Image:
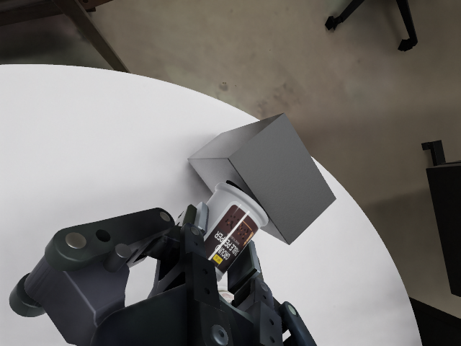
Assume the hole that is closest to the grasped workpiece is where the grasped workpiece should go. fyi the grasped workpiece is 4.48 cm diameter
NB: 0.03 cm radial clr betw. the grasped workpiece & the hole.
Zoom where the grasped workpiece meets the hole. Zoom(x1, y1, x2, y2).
zoom(180, 130, 310, 260)
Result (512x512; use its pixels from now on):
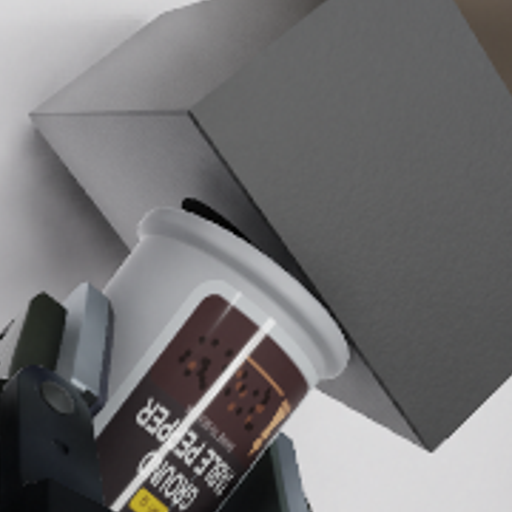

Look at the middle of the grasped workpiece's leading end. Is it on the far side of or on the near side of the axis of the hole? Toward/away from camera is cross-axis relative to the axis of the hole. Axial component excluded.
near side

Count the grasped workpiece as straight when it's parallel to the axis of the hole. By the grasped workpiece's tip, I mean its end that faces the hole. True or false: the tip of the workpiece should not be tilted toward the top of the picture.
True

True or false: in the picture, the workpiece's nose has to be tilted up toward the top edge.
False

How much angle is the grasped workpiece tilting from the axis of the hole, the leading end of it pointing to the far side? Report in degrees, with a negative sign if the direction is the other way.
+4
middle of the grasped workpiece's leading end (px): [247, 285]
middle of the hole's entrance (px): [256, 287]
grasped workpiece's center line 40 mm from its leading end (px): [106, 467]
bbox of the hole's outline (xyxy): [181, 198, 337, 375]
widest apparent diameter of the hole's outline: 231 px
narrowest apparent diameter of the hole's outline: 49 px
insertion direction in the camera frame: [0.75, -0.61, 0.24]
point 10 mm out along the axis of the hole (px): [218, 319]
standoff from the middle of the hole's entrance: 5 mm
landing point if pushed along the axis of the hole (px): [267, 268]
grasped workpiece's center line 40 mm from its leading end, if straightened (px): [74, 435]
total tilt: 11°
